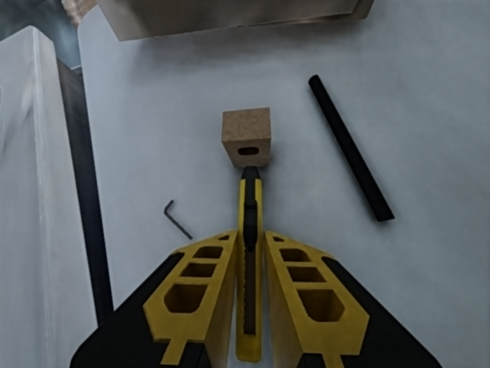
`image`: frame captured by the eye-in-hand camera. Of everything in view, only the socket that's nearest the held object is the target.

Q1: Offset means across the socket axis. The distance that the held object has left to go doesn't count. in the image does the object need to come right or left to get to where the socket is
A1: left
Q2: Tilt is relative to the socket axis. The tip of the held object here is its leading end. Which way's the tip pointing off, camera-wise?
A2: Away from the camera.
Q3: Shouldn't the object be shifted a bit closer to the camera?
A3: Yes
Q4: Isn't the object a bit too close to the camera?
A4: No
